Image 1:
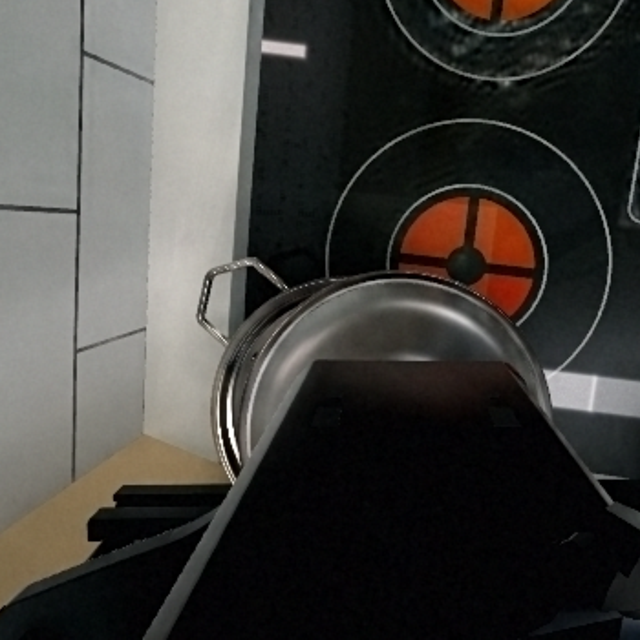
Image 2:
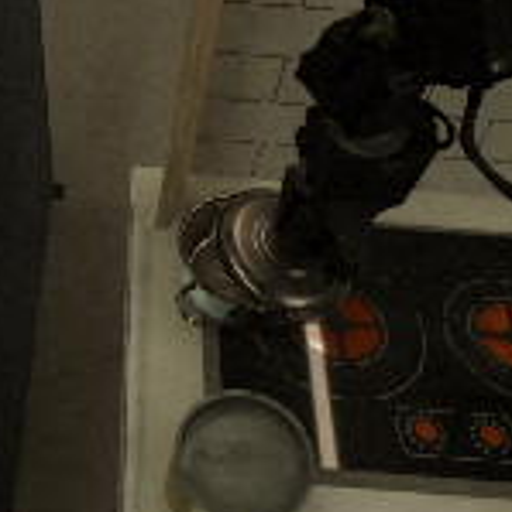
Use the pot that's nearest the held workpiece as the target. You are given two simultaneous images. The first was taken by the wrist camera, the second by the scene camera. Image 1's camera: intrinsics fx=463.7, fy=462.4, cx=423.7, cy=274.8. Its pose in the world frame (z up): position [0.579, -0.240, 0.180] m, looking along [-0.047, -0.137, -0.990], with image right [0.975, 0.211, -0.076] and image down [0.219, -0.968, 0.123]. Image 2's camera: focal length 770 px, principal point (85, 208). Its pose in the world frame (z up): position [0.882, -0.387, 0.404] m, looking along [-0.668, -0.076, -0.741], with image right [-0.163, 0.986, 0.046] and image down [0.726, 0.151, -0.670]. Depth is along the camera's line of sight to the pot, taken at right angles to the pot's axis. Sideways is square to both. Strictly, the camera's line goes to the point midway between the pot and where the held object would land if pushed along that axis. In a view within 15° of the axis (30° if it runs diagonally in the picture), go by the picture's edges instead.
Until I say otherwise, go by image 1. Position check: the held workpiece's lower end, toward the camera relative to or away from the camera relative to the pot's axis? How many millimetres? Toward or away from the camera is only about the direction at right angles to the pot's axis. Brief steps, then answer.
Image 1: leading end at (398, 425), pot at (354, 425)
Image 2: leading end at (283, 251), pot at (257, 247)
Let g be the gap along the axis, d the offset away from image 1's camera, and s the offset to the right in image 1
s ≈ 12.7 mm
In image 1 it looks -5.5 mm out along the axis: 0.47 g + 0.88 d - 0.07 s = -5.5
In image 2 it looks 2.6 mm out along the axis: 0.67 g - 0.04 d - 0.74 s = 2.6
Solving: g = 17.1 mm, d = -14.3 mm
Answer: Toward, 14.3 mm
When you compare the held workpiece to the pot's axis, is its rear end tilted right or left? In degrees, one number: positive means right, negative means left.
3
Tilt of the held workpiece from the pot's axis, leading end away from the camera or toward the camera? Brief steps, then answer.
If it were straight, the held workpiece would be seen about 26° from end-on
It's seen about 13° from end-on
Its rear end leans 26 - 13 = 13° toward the camera, so its leading end points away from the camera
Answer: Away
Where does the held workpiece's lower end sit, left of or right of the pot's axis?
Right
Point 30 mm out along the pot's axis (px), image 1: (329, 474)
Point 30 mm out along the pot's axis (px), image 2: (268, 216)
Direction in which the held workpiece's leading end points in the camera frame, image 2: [-0.25, 0.55, 0.79]
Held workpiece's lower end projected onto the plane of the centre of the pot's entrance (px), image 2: (276, 269)
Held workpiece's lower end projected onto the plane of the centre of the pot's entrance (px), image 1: (405, 401)
